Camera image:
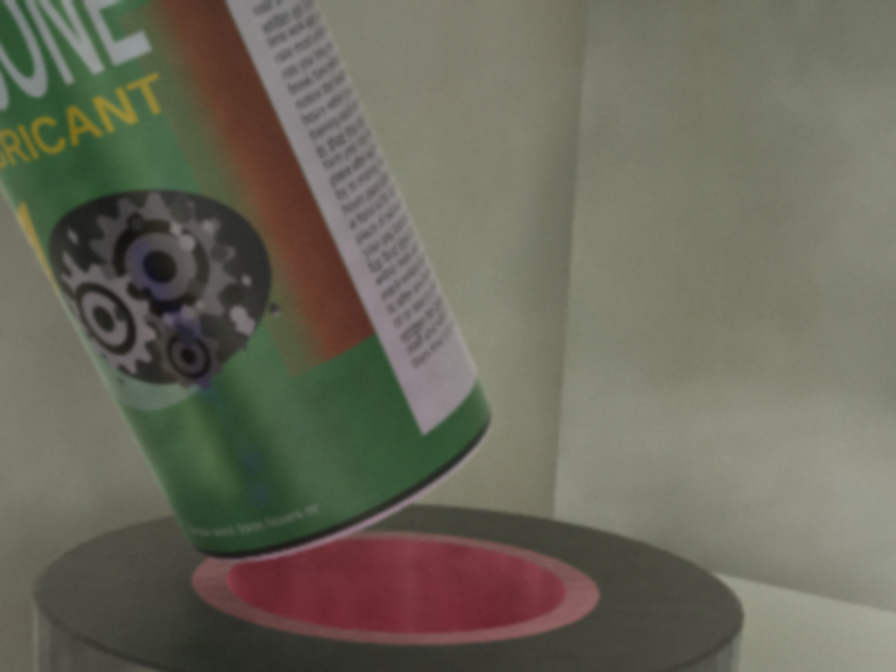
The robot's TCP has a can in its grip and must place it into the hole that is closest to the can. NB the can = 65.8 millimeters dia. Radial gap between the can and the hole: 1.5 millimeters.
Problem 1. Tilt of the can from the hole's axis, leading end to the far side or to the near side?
far side
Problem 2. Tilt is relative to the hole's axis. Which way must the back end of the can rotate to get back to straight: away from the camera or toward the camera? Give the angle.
Away from the camera, 8.0°
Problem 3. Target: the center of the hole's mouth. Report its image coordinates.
(398, 581)
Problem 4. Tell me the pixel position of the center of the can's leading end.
(346, 481)
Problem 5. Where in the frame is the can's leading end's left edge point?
(198, 539)
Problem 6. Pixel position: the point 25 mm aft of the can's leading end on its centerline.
(293, 371)
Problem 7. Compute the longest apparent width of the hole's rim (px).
340 px
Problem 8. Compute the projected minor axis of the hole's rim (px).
93 px
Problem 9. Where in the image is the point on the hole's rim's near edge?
(399, 633)
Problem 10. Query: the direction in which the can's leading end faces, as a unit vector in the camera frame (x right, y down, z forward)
[0.35, 0.85, 0.40]
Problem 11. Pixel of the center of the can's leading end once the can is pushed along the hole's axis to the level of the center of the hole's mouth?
(342, 577)
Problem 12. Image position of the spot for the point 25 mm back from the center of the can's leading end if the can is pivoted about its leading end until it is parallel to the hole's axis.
(350, 358)
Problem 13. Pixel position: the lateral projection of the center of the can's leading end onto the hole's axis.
(403, 485)
